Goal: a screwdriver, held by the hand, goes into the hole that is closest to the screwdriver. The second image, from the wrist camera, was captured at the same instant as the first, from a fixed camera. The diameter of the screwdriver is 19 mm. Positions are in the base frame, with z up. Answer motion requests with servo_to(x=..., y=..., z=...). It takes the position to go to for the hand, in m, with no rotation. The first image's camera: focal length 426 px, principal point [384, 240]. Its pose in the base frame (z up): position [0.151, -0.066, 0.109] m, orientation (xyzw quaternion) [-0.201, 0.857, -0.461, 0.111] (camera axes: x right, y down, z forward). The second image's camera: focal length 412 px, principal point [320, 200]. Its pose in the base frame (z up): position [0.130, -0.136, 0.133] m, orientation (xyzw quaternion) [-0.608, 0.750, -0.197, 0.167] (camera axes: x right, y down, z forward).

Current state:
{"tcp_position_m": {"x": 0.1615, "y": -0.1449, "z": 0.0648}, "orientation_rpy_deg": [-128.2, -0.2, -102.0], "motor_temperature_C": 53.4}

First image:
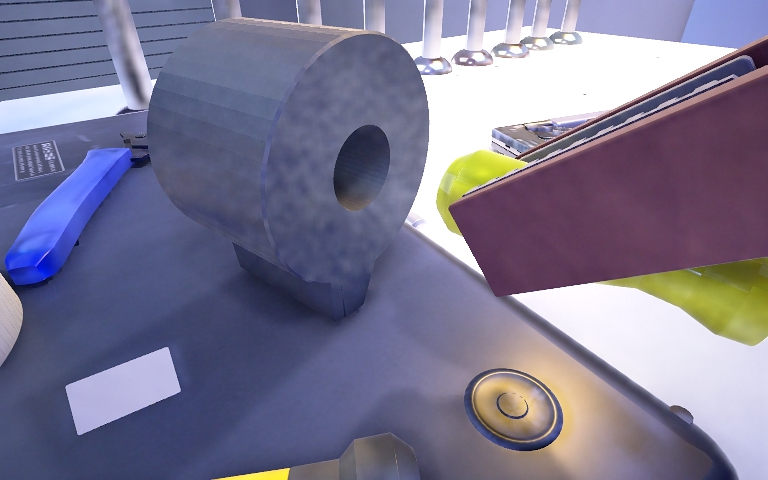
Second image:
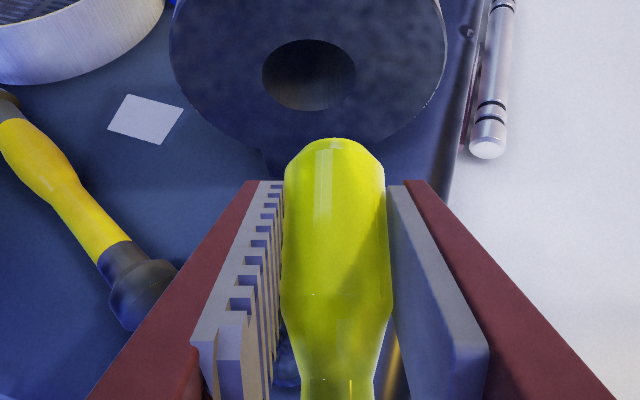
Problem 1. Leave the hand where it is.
servo_to(x=0.1615, y=-0.1449, z=0.0648)

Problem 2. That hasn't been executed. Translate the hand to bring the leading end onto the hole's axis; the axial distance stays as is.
servo_to(x=0.1624, y=-0.1404, z=0.0647)
